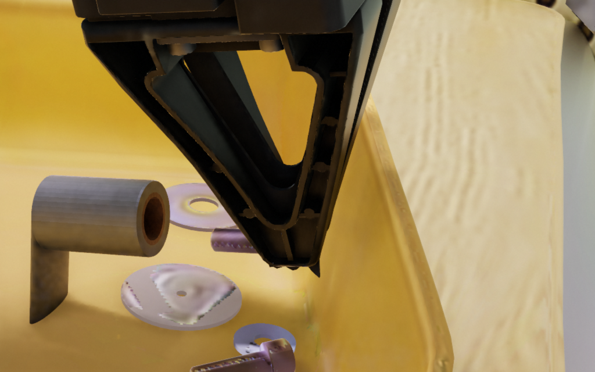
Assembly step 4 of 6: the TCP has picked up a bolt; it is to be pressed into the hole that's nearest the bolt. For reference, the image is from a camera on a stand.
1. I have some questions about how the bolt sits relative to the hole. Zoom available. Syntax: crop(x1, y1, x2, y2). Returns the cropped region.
crop(90, 160, 250, 320)
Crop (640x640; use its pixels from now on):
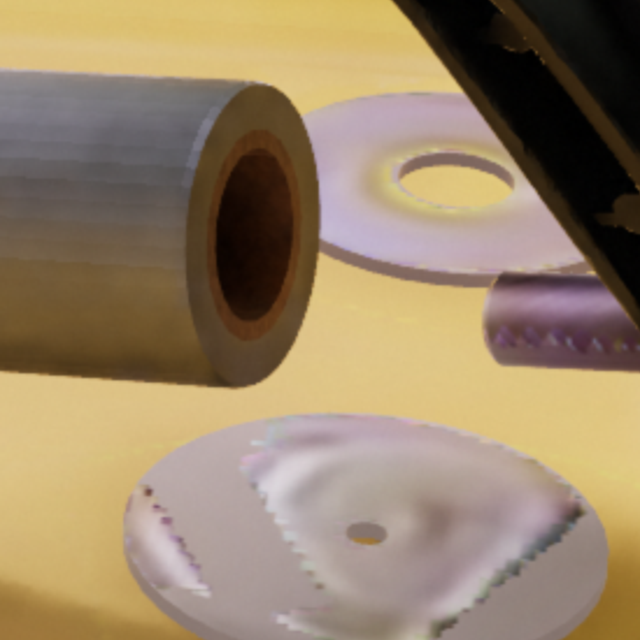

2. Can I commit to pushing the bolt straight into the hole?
No. Shift the bolt 0.0043 m toward the top of the picture and 0.0106 m to the near side. Then guide it straight in.
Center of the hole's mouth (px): [254, 235]
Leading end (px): [496, 317]
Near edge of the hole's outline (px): [215, 232]
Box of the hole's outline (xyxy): [215, 148, 293, 322]
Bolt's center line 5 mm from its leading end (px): [569, 321]
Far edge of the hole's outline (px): [292, 238]
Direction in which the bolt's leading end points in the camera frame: [-0.95, -0.03, 0.31]
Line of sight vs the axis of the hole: 64°
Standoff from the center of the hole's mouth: 0.0123 m
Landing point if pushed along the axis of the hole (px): [322, 306]
